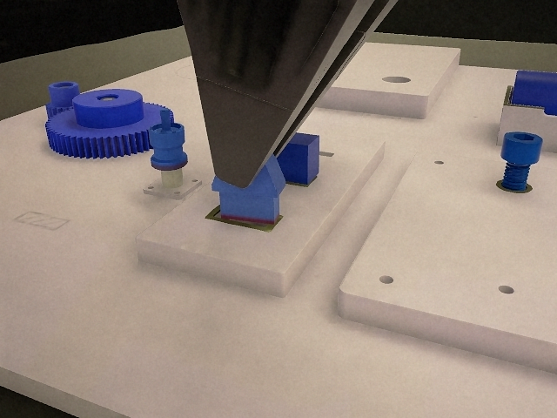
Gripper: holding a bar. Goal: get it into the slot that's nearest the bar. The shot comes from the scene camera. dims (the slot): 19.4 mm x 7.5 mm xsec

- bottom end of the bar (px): [250, 216]
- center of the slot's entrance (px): [243, 216]
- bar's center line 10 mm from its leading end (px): [249, 188]
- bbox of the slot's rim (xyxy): [211, 206, 275, 227]
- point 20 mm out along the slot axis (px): [241, 159]
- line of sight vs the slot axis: 62°
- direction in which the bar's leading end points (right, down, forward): [0.02, 0.90, 0.44]

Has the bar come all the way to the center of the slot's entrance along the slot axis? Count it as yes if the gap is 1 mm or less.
yes
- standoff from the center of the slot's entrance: 0.5 mm
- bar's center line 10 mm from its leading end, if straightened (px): [249, 188]
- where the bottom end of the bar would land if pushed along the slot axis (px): [250, 218]

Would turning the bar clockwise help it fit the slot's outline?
Yes.

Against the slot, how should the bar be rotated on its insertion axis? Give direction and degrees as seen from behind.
Clockwise 8°

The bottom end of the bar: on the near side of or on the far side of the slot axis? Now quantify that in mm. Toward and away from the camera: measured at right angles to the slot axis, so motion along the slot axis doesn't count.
1.1 mm to the near side

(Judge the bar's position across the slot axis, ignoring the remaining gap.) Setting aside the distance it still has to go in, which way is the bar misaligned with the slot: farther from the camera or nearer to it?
Nearer

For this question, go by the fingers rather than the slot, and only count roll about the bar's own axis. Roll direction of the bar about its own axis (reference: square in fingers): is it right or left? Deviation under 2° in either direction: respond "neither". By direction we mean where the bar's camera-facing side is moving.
right

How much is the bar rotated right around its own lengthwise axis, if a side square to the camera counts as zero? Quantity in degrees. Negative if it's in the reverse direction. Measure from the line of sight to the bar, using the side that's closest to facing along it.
-20

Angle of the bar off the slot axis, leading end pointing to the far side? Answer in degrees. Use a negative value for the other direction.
-1

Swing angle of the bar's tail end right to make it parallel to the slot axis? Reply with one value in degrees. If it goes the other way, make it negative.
0
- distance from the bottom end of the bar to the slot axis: 2.5 mm
